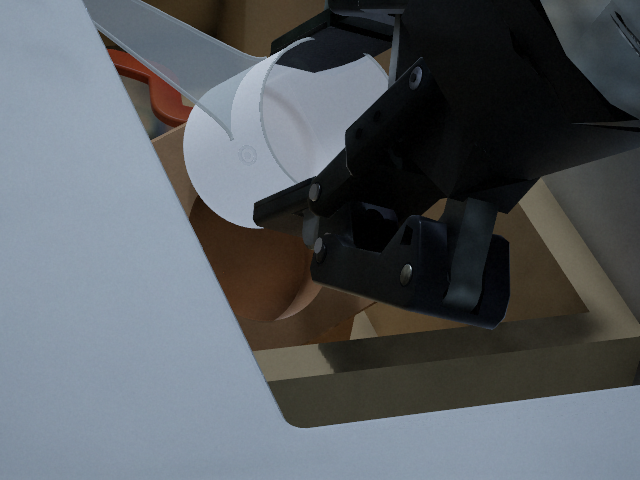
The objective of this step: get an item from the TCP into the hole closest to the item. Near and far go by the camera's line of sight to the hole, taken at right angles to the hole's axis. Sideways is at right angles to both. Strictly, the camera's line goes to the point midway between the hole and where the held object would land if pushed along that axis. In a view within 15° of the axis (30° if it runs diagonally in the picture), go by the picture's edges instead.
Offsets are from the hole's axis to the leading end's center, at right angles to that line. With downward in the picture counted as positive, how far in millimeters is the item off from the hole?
-24.7 mm

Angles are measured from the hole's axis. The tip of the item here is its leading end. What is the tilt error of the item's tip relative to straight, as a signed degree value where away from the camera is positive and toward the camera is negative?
-3°

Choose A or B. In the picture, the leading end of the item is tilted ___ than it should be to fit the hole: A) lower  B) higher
B

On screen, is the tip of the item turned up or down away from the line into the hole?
up

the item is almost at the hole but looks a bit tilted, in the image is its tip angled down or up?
its tip is angled up.
